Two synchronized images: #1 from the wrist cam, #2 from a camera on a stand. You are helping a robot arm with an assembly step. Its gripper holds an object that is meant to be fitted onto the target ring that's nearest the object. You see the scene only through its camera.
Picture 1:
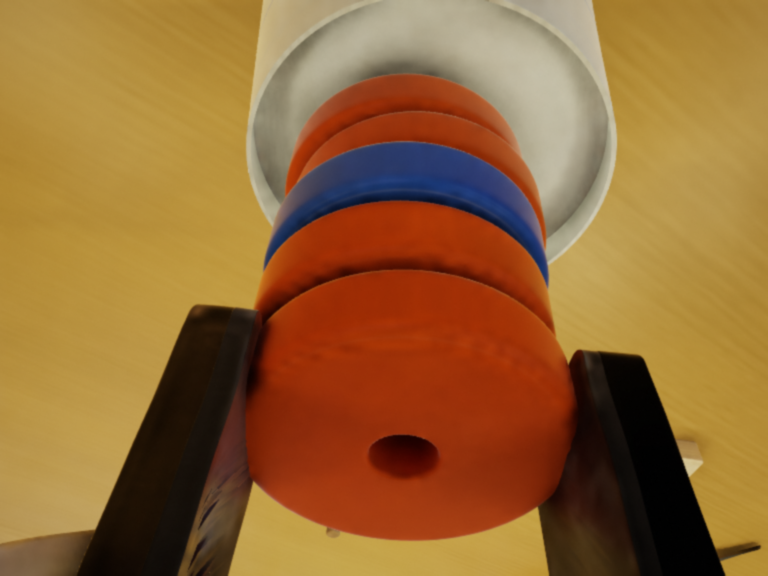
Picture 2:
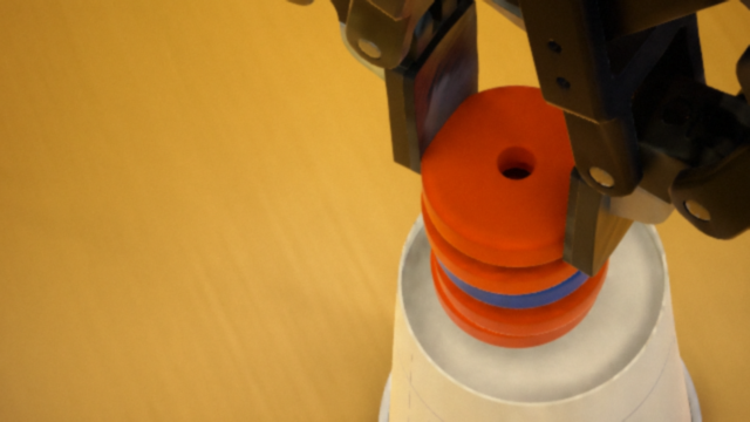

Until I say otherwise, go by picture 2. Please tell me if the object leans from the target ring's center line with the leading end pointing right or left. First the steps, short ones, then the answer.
Leading end at (515,187)
10 mm back along its center line: (516,162)
If it were straight, that would be at (514,165)
The difference has a component of 1.9 px right
At about 5.13 px/mm, that's 1.9 / 5.13 = 0.4 mm
Its tail end leans asin(0.4 / 10) = 2° that way, so its leading end points left
Final answer: Left
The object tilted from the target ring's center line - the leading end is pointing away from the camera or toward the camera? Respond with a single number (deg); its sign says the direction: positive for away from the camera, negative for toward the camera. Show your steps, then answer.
Leading end at (515,187)
10 mm back along its center line: (516,162)
If it were straight, that would be at (514,165)
The difference has a component of 3.1 px away from the camera
At about 4.58 px/mm, that's 3.1 / 4.58 = 0.7 mm
Its tail end leans asin(0.7 / 10) = 4° that way, so its leading end points toward the camera
Final answer: -4
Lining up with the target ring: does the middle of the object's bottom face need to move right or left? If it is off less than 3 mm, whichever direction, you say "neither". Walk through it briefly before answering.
Leading end at (515,187), target ring at (512,193)
Gap along the axis ≈ 2.8 mm
Pushed straight on, it lands at (516,193)
Its miss has a component of 3.3 px right
Scale that way ≈ 4.97 px/mm
Offset = 3.3 / 4.97 = 0.7 mm
Final answer: neither
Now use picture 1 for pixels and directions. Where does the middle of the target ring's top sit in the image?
(400,368)
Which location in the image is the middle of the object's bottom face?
(405,386)
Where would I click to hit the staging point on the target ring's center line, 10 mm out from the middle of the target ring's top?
(398,440)
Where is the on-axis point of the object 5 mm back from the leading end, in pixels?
(404,421)
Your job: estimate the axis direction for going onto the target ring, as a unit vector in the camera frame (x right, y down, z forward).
[0.04, -0.71, 0.71]
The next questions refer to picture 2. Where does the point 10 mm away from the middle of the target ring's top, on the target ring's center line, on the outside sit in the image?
(511,171)
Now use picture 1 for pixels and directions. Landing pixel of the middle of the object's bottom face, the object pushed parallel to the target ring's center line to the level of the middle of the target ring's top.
(405,367)
